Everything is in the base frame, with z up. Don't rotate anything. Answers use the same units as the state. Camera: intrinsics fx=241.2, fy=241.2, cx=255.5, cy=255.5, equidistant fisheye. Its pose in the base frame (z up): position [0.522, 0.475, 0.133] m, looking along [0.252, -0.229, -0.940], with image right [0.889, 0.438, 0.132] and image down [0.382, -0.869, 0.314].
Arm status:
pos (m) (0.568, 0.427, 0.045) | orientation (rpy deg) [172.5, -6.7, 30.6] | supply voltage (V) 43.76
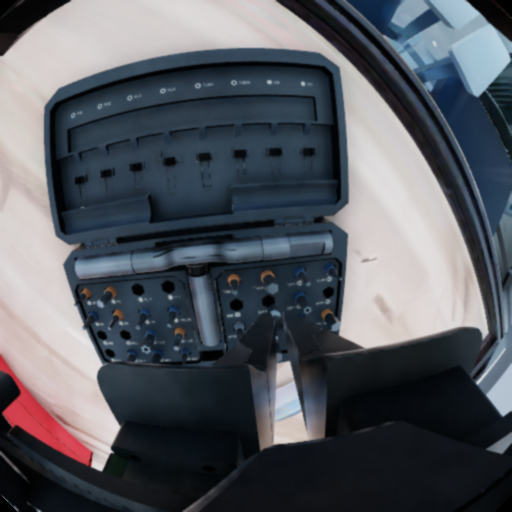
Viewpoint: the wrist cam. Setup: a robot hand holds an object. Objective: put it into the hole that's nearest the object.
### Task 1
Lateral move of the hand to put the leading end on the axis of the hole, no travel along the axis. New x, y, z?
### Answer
(0.570, 0.425, 0.045)
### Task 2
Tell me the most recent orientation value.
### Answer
[172.5, -6.7, 30.6]
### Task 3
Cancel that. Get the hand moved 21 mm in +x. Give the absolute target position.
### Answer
(0.589, 0.427, 0.045)
